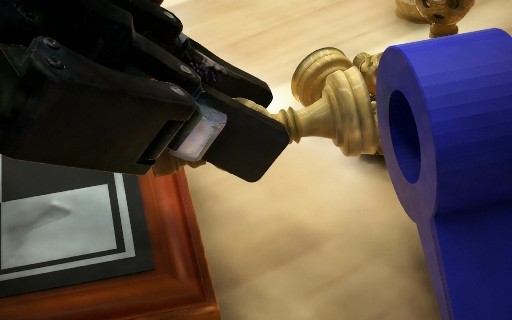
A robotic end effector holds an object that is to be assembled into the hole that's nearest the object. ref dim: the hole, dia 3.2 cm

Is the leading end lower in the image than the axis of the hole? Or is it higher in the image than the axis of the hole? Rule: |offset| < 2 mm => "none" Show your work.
Leading end at (363, 110), hole at (404, 136)
Gap along the axis ≈ 8.8 mm
Pushed straight in, it lands at (387, 105)
Its miss has a component of 33.6 px toward the top of the picture
Scale that way ≈ 2.94 px/mm
Offset = 33.6 / 2.94 = 11.4 mm
Answer: higher
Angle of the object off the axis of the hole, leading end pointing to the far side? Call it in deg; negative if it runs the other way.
-3
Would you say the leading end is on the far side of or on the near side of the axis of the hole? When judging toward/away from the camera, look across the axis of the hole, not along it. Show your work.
Leading end at (363, 110), hole at (404, 136)
Gap along the axis ≈ 8.8 mm
Pushed straight in, it lands at (387, 105)
Its miss has a component of 10.4 px to the far side
Scale that way ≈ 0.82 px/mm
Offset = 10.4 / 0.82 = 12.7 mm
Answer: far side
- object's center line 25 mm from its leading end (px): (293, 126)
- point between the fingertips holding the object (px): (264, 131)
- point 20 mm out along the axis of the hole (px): (346, 147)
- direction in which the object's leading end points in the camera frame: [0.97, -0.22, 0.09]
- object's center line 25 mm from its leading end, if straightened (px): (293, 123)
